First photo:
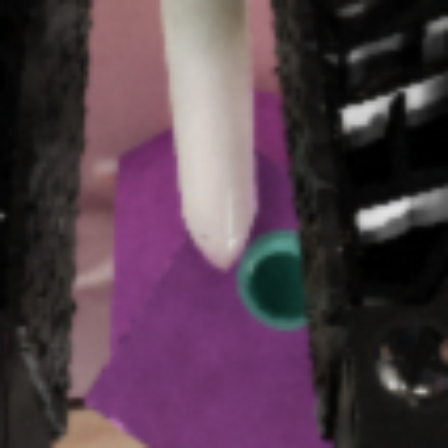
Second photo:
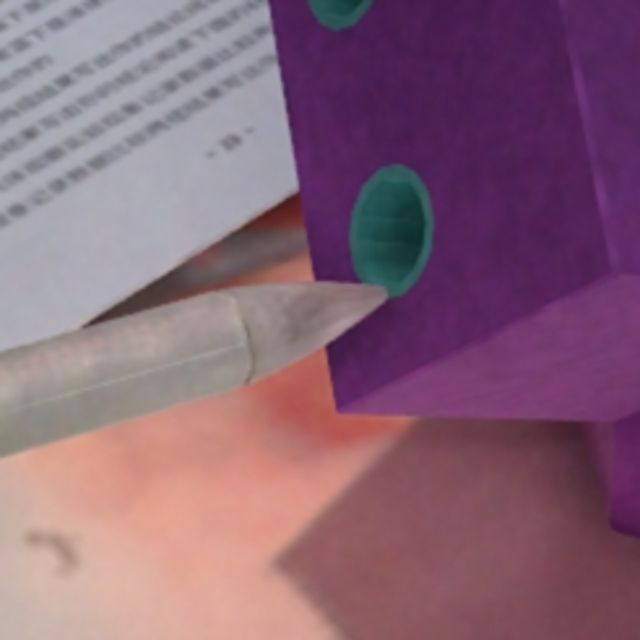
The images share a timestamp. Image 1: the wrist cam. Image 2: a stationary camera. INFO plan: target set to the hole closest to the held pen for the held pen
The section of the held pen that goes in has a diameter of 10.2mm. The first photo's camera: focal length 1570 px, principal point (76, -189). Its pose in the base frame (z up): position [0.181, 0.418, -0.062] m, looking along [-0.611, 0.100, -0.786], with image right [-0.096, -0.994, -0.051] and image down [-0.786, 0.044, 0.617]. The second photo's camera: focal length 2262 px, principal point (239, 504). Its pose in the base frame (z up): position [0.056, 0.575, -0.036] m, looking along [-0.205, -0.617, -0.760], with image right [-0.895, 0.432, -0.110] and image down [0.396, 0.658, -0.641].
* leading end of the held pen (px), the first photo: (222, 265)
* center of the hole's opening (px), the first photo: (285, 279)
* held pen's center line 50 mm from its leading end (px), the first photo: (208, 79)
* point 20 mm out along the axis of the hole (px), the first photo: (287, 269)
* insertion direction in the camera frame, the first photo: [0.11, 0.35, 0.93]
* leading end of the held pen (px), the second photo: (384, 293)
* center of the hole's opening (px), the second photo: (390, 231)
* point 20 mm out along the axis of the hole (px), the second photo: (236, 218)
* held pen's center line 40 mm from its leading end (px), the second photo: (23, 398)
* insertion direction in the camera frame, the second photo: [0.82, 0.00, 0.57]
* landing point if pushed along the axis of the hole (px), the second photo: (424, 295)
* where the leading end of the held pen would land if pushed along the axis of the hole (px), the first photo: (223, 268)

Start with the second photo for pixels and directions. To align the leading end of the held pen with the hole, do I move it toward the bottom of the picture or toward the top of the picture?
up

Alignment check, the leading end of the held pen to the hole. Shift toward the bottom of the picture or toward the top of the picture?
up

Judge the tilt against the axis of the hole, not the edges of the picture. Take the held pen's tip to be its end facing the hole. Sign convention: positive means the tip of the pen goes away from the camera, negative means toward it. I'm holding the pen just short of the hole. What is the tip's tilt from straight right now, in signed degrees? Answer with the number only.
-13

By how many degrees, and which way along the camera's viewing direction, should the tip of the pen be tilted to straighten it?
13° away from the camera

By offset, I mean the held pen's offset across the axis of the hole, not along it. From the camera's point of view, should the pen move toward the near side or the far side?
Toward the far side.

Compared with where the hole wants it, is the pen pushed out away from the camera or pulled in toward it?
Pulled in

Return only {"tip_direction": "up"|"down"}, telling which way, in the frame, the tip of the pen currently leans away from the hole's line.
{"tip_direction": "up"}

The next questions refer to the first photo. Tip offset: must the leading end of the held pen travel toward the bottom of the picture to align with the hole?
yes

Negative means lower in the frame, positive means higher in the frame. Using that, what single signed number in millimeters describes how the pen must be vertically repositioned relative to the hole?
-1.7 mm

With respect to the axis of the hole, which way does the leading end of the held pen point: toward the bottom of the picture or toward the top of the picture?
down

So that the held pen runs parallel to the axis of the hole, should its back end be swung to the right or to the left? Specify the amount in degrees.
0 degrees
